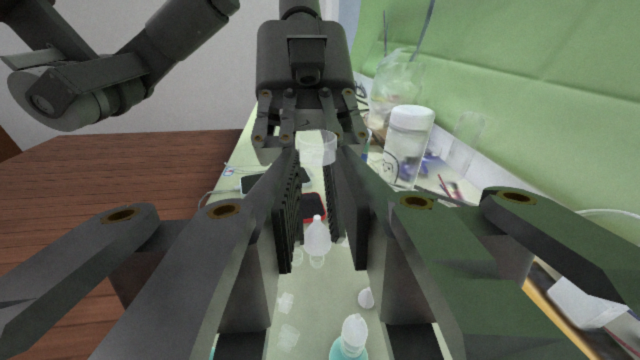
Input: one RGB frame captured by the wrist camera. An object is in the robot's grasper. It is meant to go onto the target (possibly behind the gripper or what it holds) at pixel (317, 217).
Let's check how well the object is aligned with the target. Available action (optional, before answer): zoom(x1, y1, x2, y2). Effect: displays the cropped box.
zoom(250, 110, 380, 240)
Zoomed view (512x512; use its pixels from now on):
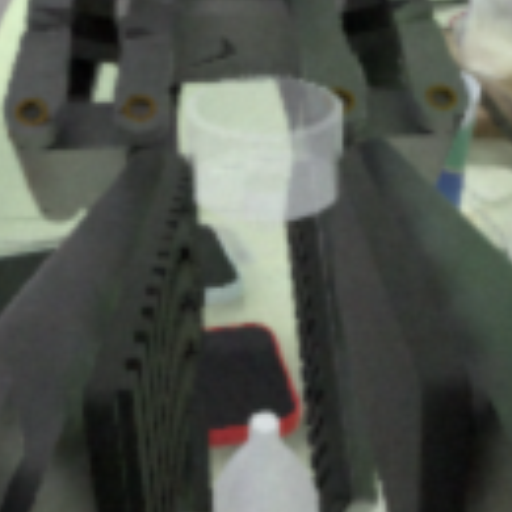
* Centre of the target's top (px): [264, 421]
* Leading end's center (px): [264, 222]
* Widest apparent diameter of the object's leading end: 40 px
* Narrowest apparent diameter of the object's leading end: 21 px
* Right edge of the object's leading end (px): [285, 222]
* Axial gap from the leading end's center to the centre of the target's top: 38 mm
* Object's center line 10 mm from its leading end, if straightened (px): [264, 154]
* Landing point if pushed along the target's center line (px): [265, 429]
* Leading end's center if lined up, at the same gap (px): [264, 216]
